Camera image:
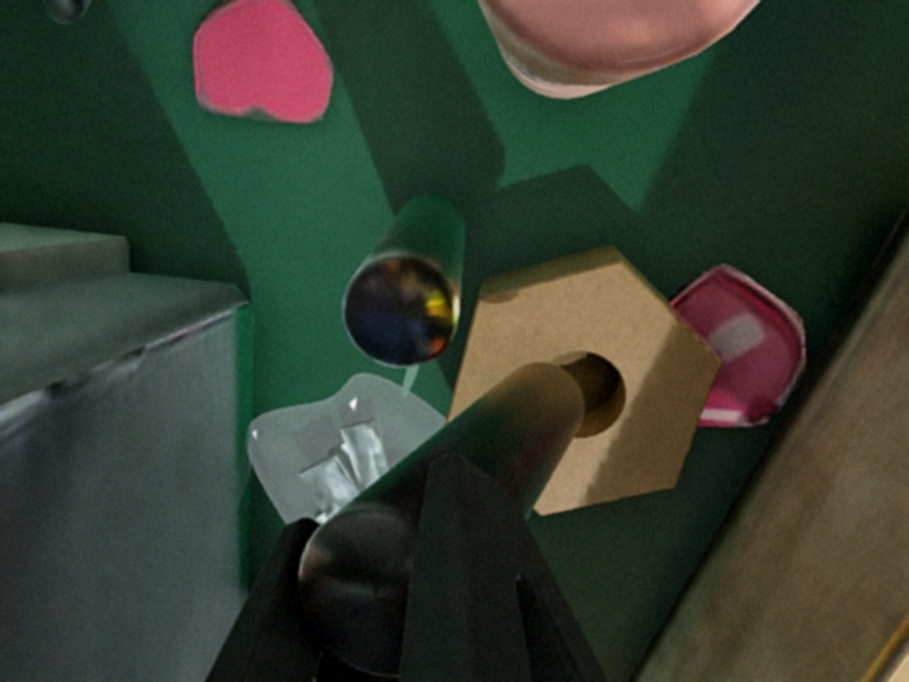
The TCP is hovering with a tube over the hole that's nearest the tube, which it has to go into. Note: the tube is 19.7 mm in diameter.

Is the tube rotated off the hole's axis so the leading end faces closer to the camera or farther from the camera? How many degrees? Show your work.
Leading end at (541, 404)
50 mm back along its center line: (485, 469)
If it were straight, that would be at (542, 512)
The difference has a component of 42.4 px closer to the camera
At about 5.49 px/mm, that's 42.4 / 5.49 = 7.7 mm
Its tail end leans asin(7.7 / 50) = 9° that way, so its leading end points farther from the camera
So: 9° farther

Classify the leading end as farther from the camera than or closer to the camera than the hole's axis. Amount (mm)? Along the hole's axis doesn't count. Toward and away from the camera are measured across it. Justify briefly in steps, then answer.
Leading end at (541, 404), hole at (578, 395)
Gap along the axis ≈ 26.8 mm
Pushed straight in, it lands at (540, 367)
Its miss has a component of 30.7 px closer to the camera
Scale that way ≈ 3.66 px/mm
Offset = 30.7 / 3.66 = 8.4 mm
So: 8.4 mm closer

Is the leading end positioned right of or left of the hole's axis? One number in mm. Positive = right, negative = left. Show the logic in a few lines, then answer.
Leading end at (541, 404), hole at (578, 395)
Gap along the axis ≈ 26.8 mm
Pushed straight in, it lands at (540, 367)
Its miss has a component of 35.8 px left
Scale that way ≈ 3.9 px/mm
Offset = 35.8 / 3.9 = 9.2 mm
So: -9.2

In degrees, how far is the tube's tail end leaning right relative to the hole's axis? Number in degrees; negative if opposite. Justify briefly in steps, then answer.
Leading end at (541, 404)
50 mm back along its center line: (485, 469)
If it were straight, that would be at (542, 512)
The difference has a component of 53.7 px left
At about 6.03 px/mm, that's 53.7 / 6.03 = 8.9 mm
Its tail end leans asin(8.9 / 50) = 10° that way, so its leading end points right
So: -10

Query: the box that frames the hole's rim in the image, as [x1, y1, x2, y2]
[532, 351, 625, 438]

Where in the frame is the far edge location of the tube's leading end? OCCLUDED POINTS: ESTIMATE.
(543, 447)

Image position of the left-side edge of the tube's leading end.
(498, 406)

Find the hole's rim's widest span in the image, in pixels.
94

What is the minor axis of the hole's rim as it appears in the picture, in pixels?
87

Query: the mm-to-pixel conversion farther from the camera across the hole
3.6

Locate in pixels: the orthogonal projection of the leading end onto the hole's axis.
(584, 436)

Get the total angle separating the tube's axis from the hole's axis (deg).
14
